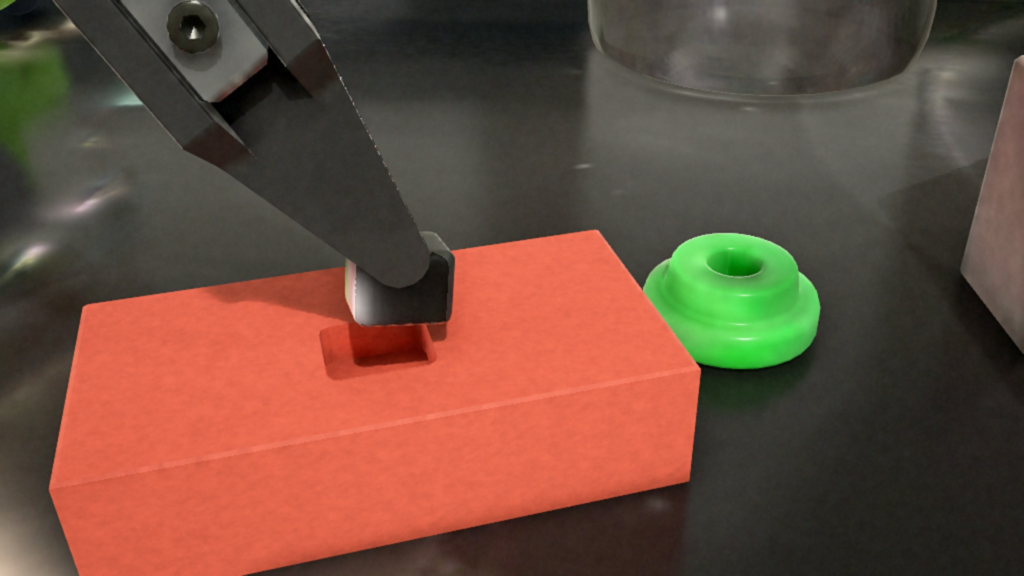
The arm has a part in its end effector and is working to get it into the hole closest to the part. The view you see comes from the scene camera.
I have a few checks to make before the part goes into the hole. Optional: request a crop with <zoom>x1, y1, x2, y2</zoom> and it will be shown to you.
<zoom>250, 200, 560, 510</zoom>
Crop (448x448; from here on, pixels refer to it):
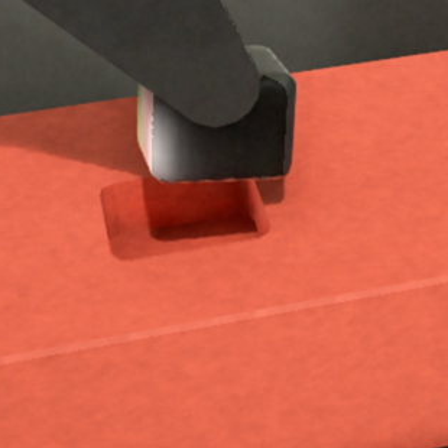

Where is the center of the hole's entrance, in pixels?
(183, 209)

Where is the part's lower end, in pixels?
(213, 164)

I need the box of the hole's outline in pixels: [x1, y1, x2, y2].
[97, 161, 274, 263]

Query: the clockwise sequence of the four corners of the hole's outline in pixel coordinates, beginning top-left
(97, 185), (247, 161), (274, 235), (112, 263)

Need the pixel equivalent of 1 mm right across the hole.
9.9

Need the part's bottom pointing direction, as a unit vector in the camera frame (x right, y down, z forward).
[-0.07, 0.94, 0.32]

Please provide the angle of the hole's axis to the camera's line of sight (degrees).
55°

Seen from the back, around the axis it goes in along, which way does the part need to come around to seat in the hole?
Clockwise

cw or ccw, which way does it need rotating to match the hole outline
cw

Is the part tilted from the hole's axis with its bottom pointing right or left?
Left

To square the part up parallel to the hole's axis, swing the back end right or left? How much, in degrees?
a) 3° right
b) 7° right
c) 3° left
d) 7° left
d

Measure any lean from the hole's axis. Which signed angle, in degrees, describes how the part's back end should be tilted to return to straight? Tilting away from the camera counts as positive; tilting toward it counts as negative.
-12°

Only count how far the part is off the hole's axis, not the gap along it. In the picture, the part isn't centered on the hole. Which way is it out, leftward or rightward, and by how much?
Rightward, 3.4 mm

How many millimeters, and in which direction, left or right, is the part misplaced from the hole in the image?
3.4 mm, right

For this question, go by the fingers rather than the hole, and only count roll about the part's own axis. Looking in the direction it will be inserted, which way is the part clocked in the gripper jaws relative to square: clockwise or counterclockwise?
Counterclockwise

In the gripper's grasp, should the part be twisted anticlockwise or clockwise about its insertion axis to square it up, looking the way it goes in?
Clockwise

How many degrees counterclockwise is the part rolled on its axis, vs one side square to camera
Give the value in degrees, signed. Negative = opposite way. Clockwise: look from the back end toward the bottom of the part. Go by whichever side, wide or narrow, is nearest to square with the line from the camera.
12
